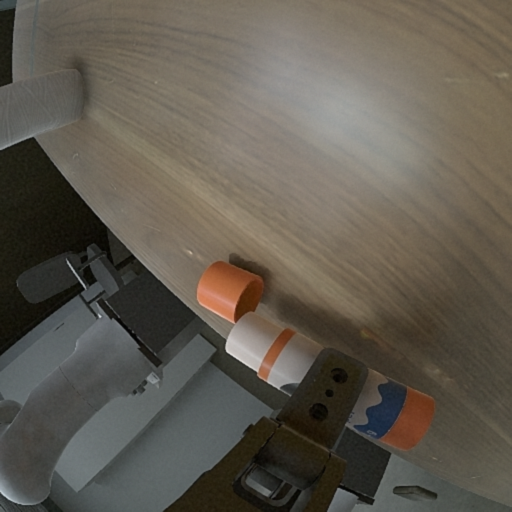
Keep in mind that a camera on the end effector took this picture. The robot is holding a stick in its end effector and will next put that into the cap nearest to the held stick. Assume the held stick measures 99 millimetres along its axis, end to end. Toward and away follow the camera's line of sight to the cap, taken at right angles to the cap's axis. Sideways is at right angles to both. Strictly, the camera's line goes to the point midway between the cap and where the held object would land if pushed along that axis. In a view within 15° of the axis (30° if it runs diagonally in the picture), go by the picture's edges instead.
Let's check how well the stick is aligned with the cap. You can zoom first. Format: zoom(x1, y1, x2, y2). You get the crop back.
zoom(170, 240, 420, 490)
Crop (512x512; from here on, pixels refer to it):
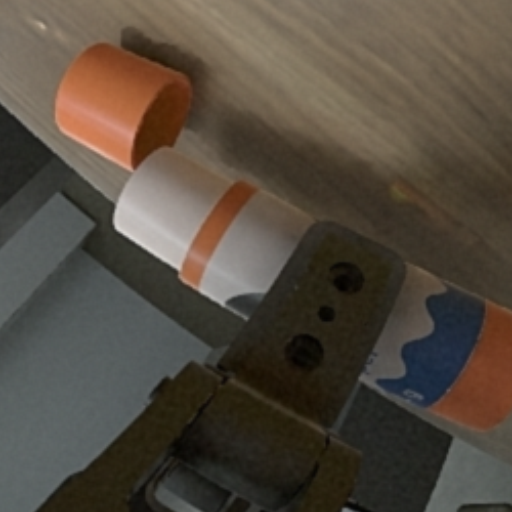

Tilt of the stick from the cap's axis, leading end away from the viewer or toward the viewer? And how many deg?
away, 1°

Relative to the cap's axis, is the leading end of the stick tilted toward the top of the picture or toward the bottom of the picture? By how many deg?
up, 3°

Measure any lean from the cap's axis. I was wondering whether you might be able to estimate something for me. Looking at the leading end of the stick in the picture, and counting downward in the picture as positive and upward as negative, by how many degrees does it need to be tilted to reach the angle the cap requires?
+3°
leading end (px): x=145, y=189
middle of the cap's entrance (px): x=163, y=125
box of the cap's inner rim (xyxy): [134, 79, 189, 170]
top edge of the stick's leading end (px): x=170, y=147
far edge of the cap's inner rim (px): x=177, y=136
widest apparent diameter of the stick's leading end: 98 px
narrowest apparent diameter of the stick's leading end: 36 px
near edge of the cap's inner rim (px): x=146, y=113
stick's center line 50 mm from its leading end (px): x=325, y=292
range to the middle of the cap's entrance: 13.3 cm
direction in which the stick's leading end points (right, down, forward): [-0.82, -0.38, 0.44]
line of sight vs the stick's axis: 69°
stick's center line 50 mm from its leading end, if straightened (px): x=331, y=280
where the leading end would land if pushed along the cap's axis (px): x=134, y=183
